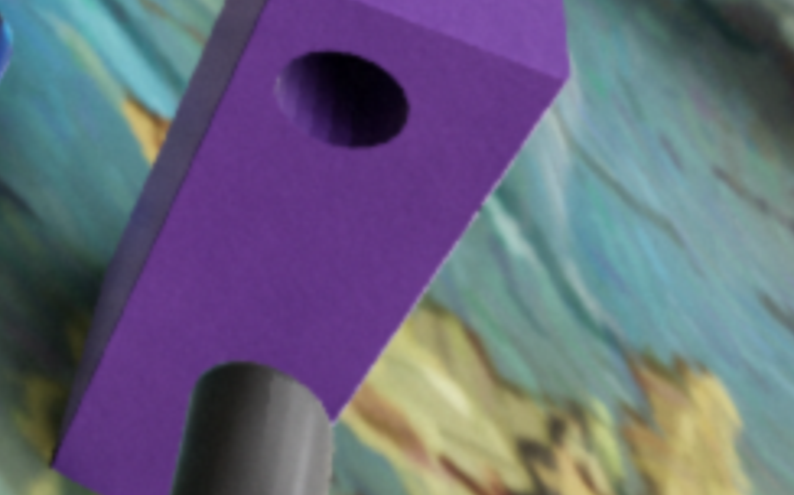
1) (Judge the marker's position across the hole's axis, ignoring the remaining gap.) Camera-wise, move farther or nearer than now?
Nearer
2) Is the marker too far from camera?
Yes
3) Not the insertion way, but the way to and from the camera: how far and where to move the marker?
7.2 mm closer to the camera
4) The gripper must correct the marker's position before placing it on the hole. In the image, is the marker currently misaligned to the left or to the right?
To the left
